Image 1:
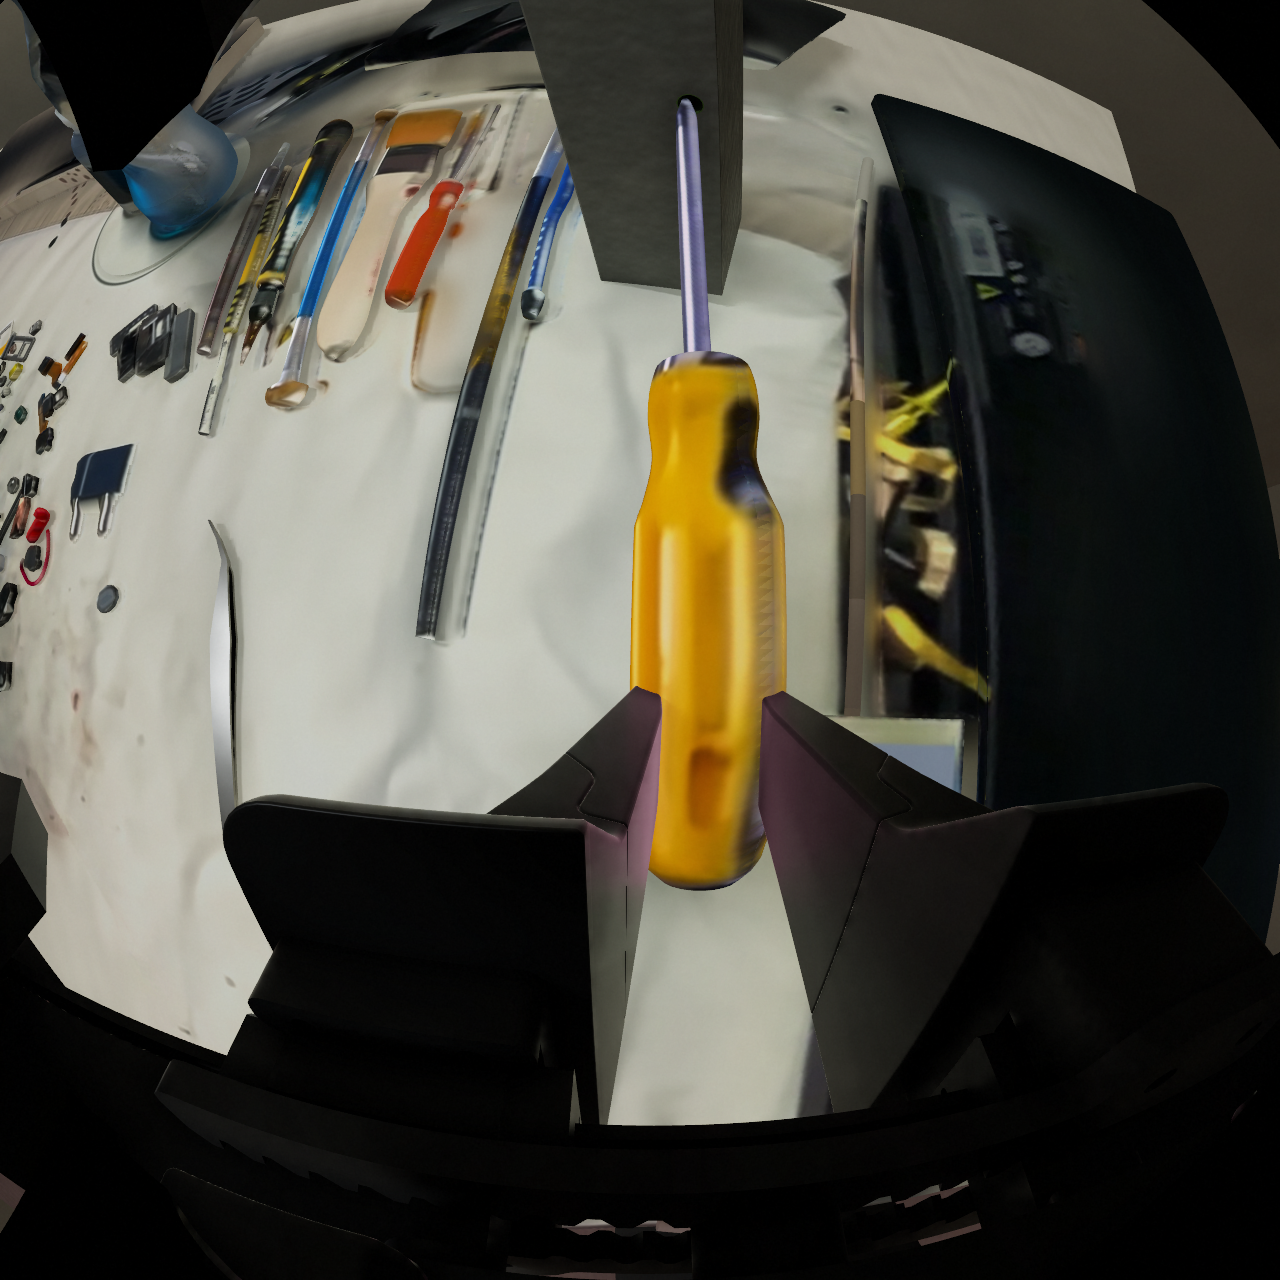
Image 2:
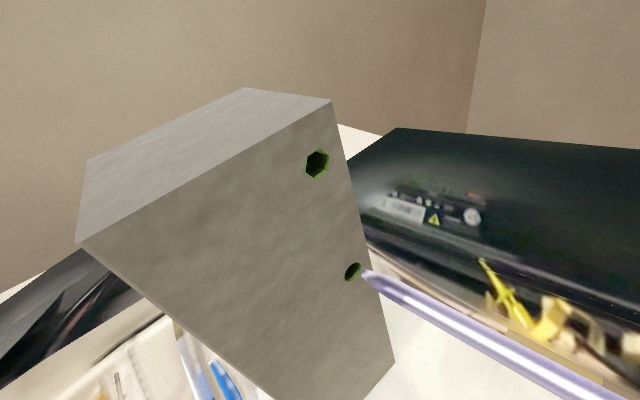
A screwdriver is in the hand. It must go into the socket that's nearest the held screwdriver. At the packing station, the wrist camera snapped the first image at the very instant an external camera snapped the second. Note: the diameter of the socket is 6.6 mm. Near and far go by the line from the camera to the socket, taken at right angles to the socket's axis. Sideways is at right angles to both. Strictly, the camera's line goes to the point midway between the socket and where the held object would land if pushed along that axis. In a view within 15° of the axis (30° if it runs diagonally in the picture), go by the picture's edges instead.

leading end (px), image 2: (363, 272)
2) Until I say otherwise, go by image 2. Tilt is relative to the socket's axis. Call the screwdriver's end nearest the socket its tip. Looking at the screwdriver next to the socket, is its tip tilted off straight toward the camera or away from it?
Its tip is tilted off toward the camera.
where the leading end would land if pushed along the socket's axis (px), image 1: (689, 91)
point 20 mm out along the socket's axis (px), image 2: (408, 317)
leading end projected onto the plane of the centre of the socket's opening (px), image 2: (350, 262)
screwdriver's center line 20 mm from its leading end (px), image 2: (436, 313)
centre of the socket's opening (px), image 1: (690, 104)
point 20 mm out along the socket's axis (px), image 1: (674, 145)
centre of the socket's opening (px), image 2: (352, 272)
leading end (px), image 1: (685, 101)
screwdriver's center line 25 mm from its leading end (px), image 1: (688, 165)
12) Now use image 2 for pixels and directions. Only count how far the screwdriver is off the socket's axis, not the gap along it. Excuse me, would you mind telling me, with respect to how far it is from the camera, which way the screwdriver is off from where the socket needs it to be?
Too near the camera
